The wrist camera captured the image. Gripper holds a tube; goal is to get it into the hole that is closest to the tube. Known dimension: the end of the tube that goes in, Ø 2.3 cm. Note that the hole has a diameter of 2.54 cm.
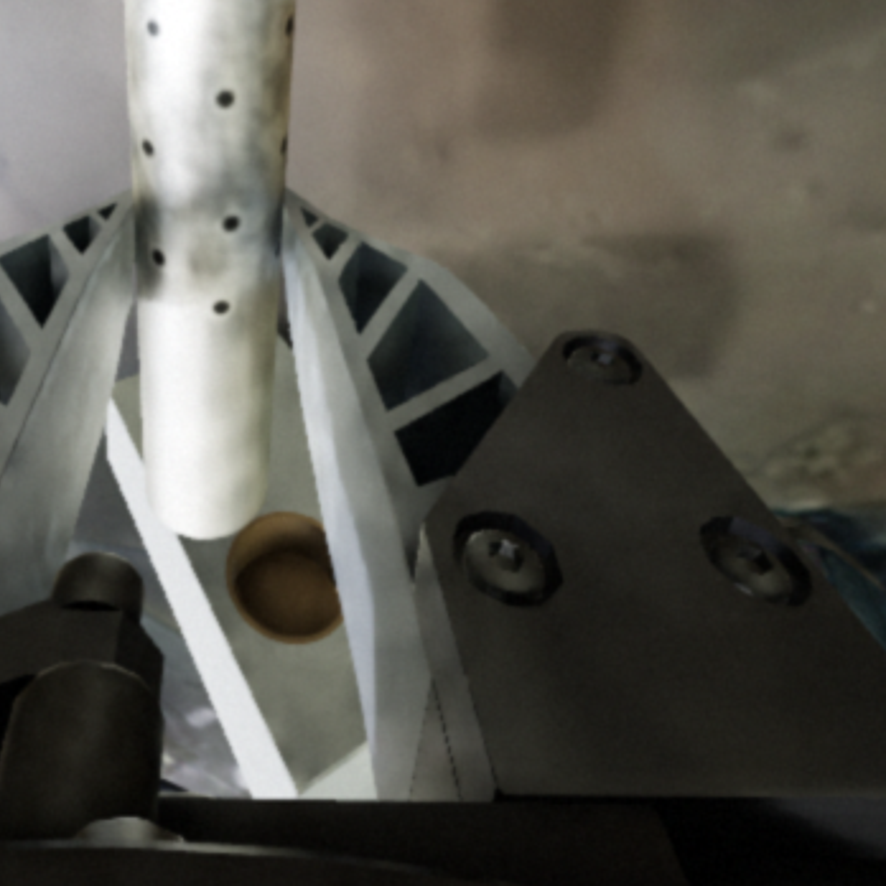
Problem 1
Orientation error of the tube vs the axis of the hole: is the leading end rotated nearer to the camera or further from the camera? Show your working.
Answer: Leading end at (206, 481)
50 mm back along its center line: (208, 263)
If it were straight, that would be at (214, 269)
The difference has a component of 5.8 px further from the camera
At about 4.08 px/mm, that's 5.8 / 4.08 = 1.4 mm
Its back end leans asin(1.4 / 50) = 2° that way, so its leading end points nearer to the camera
So: nearer
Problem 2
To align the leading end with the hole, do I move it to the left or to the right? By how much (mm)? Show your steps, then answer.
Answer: Leading end at (206, 481), hole at (289, 572)
Gap along the axis ≈ 35.2 mm
Pushed straight in, it lands at (202, 593)
Its miss has a component of 85.6 px to the left
Scale that way ≈ 4.72 px/mm
Offset = 85.6 / 4.72 = 18.1 mm
So: right, 18.1 mm
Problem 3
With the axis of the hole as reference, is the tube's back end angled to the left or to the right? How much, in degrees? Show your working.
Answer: Leading end at (206, 481)
50 mm back along its center line: (208, 263)
If it were straight, that would be at (214, 269)
The difference has a component of 7.5 px to the left
At about 6.28 px/mm, that's 7.5 / 6.28 = 1.2 mm
Its back end leans asin(1.2 / 50) = 1° that way, so its leading end points to the right
So: left, 1°
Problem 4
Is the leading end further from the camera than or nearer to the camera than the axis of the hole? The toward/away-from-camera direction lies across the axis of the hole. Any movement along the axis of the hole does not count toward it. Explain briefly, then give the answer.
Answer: Leading end at (206, 481), hole at (289, 572)
Gap along the axis ≈ 35.2 mm
Pushed straight in, it lands at (202, 593)
Its miss has a component of 32.4 px nearer to the camera
Scale that way ≈ 4.84 px/mm
Offset = 32.4 / 4.84 = 6.7 mm
So: nearer
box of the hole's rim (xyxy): [231, 516, 349, 637]
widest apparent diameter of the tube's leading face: 122 px
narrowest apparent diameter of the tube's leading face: 108 px
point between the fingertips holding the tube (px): (210, 231)
